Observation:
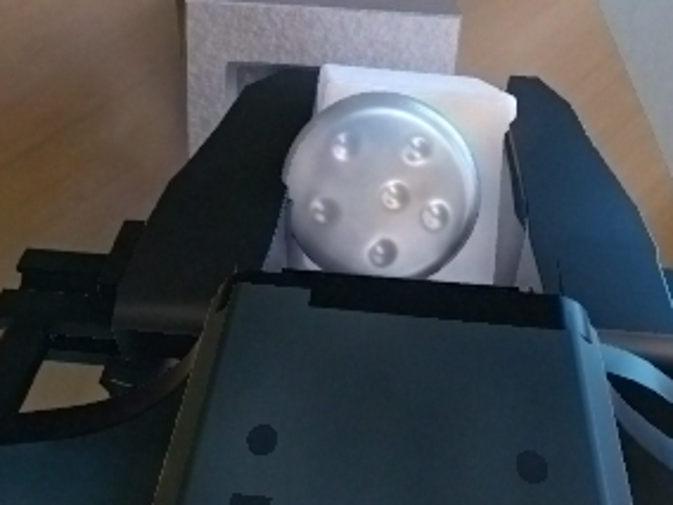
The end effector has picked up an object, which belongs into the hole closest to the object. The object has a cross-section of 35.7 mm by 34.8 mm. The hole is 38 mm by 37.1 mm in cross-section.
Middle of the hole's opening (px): [302, 141]
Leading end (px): [390, 149]
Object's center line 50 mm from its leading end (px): [402, 185]
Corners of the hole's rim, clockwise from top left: [222, 60], [389, 70], [378, 217], [222, 206]
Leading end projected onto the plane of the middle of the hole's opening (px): [390, 135]
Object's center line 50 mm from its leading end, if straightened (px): [394, 283]
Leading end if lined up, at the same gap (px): [299, 155]
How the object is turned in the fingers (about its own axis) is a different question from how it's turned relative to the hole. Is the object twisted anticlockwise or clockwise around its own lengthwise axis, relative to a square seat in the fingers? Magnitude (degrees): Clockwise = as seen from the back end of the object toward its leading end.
Clockwise, 2.0°
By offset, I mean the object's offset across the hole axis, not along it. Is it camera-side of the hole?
Yes.
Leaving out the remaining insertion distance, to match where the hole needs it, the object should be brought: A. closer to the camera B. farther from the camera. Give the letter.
B
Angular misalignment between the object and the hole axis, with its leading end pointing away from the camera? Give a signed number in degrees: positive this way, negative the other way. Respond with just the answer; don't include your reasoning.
18.1
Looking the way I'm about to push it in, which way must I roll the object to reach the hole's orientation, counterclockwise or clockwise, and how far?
Counterclockwise, 1.6°.
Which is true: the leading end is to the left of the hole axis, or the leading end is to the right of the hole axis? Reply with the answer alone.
Right
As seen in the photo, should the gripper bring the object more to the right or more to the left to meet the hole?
It should bring it more to the left.
